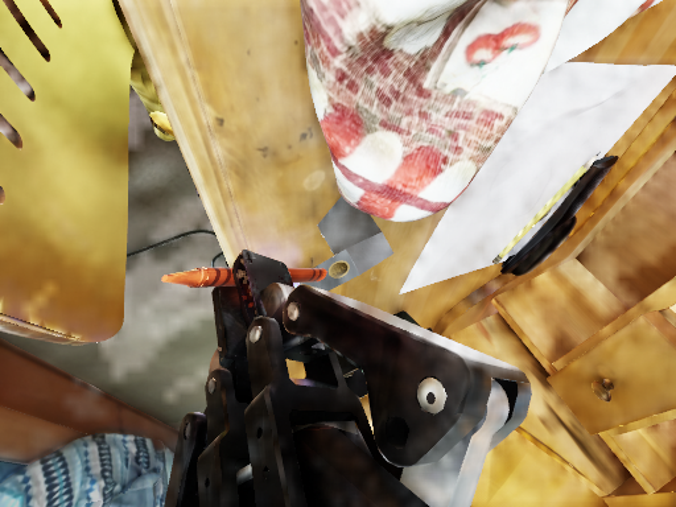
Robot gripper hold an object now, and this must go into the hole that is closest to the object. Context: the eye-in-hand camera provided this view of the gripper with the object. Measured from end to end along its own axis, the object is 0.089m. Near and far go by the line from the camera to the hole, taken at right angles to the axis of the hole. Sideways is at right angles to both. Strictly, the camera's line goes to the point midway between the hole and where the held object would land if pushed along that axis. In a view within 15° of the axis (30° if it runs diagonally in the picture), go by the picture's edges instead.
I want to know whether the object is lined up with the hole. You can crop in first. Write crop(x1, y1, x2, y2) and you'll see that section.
crop(270, 200, 410, 340)
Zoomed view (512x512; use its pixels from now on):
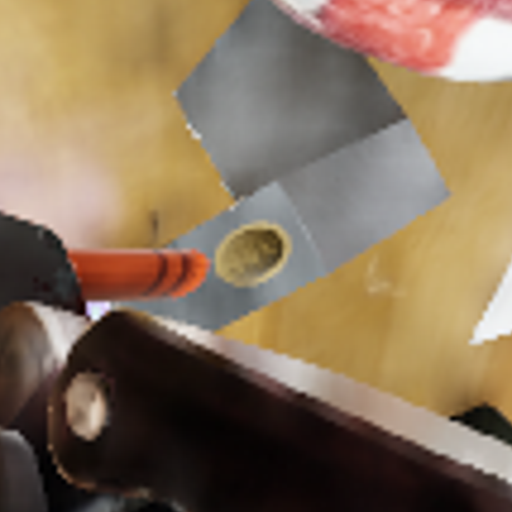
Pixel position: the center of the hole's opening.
x=251, y=254
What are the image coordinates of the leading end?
x=181, y=274
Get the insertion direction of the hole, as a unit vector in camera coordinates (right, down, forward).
[0.51, -0.24, 0.82]
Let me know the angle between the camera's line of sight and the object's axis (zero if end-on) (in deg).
36 deg
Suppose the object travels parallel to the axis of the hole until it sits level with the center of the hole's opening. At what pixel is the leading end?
x=222, y=253
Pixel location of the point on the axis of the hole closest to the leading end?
x=211, y=276
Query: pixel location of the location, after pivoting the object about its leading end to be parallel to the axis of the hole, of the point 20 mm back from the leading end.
x=100, y=316
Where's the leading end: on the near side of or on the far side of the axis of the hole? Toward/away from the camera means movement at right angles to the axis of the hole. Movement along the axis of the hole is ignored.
Far side
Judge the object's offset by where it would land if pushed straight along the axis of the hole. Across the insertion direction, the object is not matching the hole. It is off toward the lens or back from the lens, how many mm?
Back from the lens, 5 mm.
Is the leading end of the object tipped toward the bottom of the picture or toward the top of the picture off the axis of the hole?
Down
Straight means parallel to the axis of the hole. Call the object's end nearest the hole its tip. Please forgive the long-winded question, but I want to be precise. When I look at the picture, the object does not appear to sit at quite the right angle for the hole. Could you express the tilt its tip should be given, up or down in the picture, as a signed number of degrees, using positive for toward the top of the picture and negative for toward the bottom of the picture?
+15°
